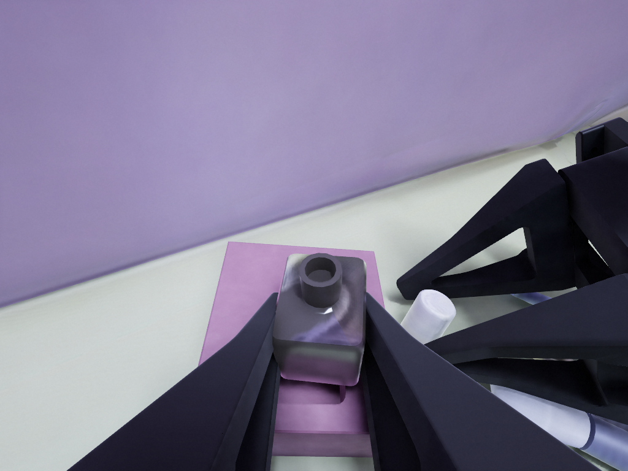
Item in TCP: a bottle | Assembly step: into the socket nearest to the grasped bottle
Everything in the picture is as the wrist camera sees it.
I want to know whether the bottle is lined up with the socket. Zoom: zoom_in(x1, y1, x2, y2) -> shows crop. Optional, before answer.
zoom_in(250, 200, 480, 430)
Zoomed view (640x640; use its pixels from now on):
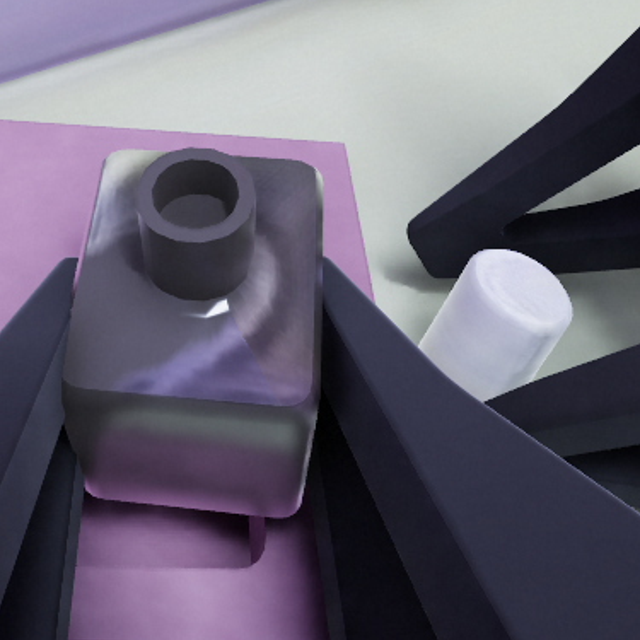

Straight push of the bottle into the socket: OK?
Not yet. Tilt the bottle's back end 6 degrees right and 4 degrees away from the camera, pivoting on its lower end. Twist it 7 degrees counterclockwise, as seen from its back end. Move the bottle 7.0 mm left and 4.5 mm towards the camera. Then slide it straight in.

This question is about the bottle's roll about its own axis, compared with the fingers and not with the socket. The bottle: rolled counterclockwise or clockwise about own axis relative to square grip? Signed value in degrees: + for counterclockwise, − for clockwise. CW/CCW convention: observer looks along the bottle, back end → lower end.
-7
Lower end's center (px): (202, 386)
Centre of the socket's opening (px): (140, 417)
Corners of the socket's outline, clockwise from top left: (34, 291), (249, 302), (269, 571), (2, 564)
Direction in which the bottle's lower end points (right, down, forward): [0.00, 0.68, 0.73]
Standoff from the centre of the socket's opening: 3.1 mm
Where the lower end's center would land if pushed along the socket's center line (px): (199, 398)
